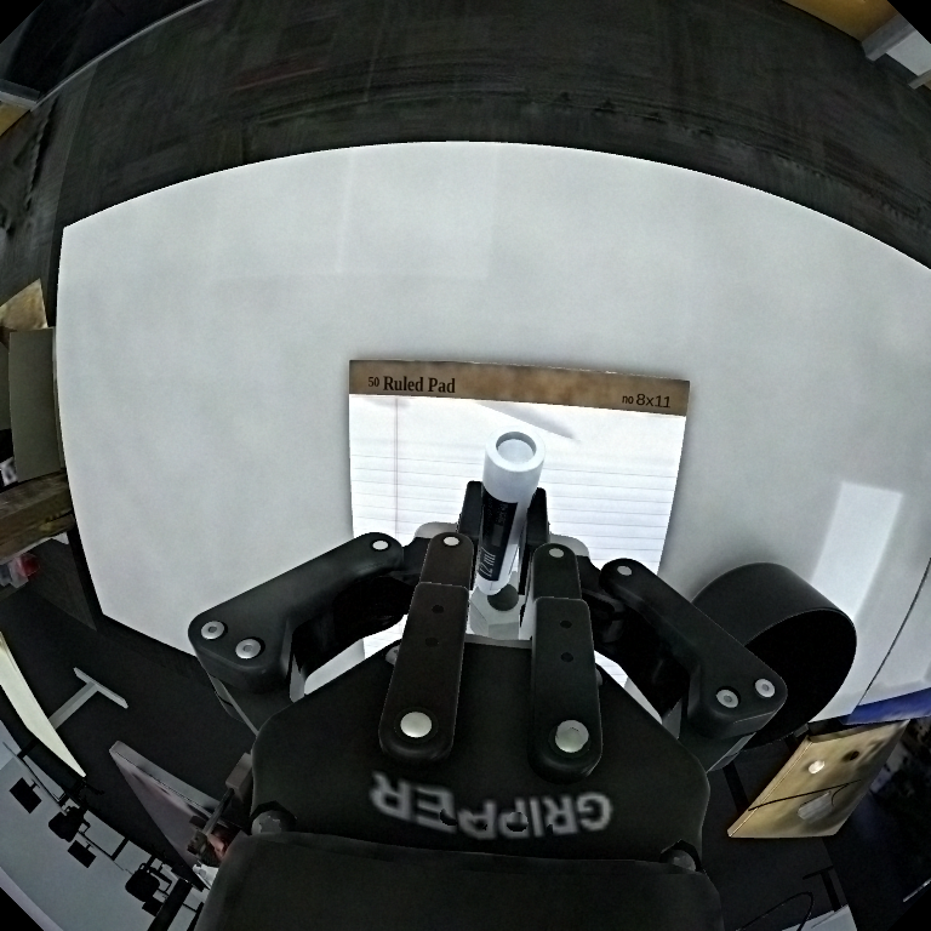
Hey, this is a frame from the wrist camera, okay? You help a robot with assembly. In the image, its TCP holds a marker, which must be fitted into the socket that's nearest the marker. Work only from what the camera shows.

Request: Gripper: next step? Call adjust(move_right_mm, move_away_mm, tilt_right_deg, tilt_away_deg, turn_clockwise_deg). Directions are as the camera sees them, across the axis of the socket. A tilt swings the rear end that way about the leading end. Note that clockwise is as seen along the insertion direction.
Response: adjust(7.4, 10.5, -3, 6, 0)
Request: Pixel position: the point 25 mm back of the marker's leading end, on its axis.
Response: [494, 562]
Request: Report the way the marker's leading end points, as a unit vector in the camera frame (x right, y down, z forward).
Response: [-0.02, 0.61, 0.80]
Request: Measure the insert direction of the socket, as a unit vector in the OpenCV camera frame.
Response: [0.02, 0.69, 0.72]
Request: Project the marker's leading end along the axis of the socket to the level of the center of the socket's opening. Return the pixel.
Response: [488, 612]
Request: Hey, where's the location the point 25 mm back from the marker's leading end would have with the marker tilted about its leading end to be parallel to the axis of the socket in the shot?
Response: [491, 556]
